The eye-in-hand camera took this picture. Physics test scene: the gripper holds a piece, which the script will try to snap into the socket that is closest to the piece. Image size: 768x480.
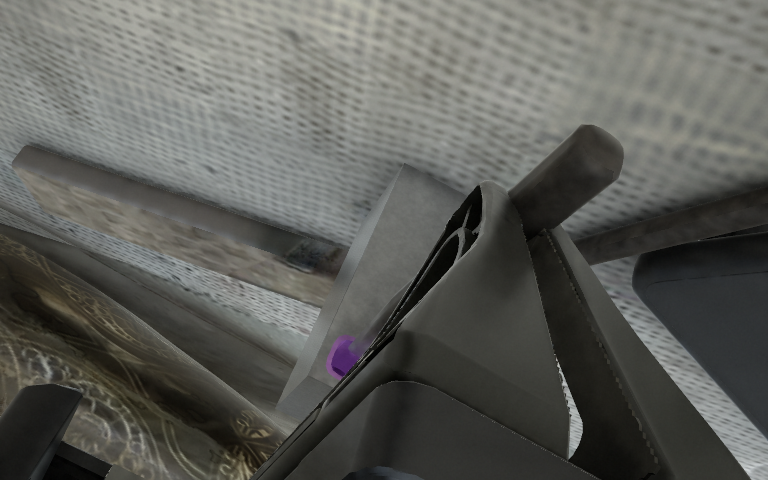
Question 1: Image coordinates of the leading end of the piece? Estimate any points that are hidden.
(360, 353)

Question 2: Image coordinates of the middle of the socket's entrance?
(352, 360)

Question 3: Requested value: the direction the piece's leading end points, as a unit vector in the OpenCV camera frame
[-0.43, 0.46, 0.78]

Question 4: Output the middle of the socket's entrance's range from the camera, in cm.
19.7 cm

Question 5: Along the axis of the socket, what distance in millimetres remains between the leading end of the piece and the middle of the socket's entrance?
2.6 mm

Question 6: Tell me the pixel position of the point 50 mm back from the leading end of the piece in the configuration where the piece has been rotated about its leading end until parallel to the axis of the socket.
(430, 290)

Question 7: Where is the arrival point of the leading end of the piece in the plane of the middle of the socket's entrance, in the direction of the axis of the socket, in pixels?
(357, 355)

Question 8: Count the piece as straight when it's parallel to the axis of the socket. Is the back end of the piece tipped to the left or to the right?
right

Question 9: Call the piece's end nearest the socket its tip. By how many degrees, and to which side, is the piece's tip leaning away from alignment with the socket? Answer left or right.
8 degrees, left

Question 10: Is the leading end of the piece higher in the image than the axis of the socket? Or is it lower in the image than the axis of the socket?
higher

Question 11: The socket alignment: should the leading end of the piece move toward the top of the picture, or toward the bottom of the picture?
down

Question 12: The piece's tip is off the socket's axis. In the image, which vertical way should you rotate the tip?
Up

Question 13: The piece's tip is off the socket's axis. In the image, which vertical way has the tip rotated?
Down

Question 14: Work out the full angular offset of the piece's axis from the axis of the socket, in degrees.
10°
